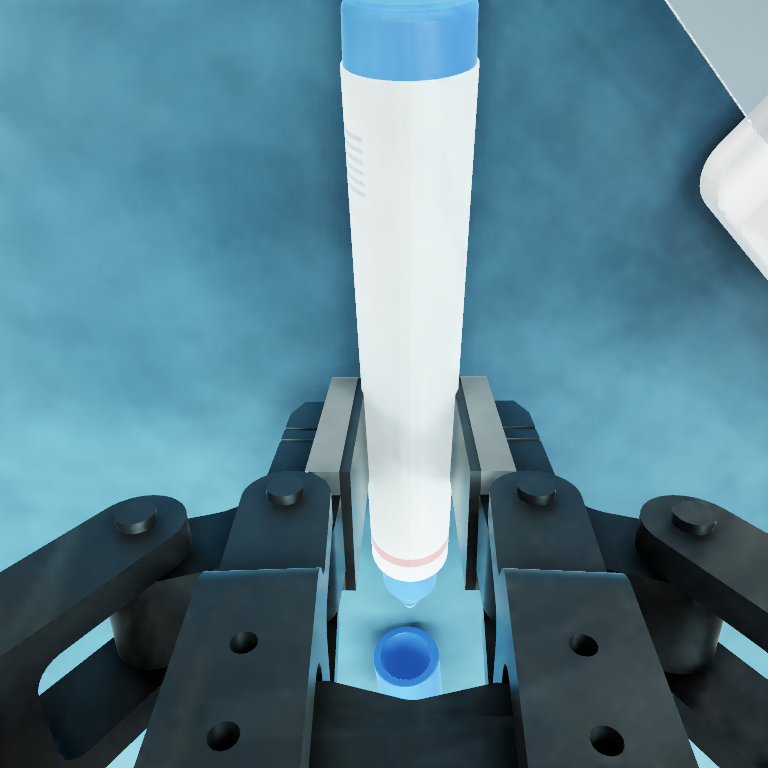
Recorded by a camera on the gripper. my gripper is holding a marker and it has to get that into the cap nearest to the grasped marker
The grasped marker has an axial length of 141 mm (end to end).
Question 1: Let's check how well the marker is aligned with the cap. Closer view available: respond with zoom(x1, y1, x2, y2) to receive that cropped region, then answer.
zoom(310, 500, 520, 710)
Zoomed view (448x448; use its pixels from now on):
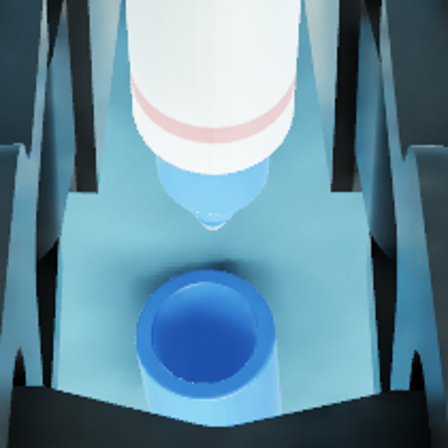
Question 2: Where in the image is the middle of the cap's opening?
[204, 331]
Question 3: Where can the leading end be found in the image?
[213, 224]
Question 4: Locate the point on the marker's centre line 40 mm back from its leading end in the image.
[212, 23]
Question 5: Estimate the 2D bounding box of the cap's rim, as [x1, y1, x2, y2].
[153, 284, 256, 381]
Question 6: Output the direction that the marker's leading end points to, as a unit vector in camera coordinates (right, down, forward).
[0.03, 0.75, 0.66]
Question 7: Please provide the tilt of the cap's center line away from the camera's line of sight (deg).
31°
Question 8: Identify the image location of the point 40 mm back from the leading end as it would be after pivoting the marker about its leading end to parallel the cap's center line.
[184, 3]
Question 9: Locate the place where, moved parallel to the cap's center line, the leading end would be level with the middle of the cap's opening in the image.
[226, 329]
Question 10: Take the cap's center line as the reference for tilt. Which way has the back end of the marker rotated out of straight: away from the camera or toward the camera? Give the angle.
Toward the camera, 5°
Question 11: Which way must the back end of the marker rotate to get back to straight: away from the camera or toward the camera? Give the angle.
Away from the camera, 5°
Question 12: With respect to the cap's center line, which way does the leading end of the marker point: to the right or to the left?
Left
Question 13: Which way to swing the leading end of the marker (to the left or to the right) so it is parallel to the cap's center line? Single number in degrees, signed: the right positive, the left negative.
4
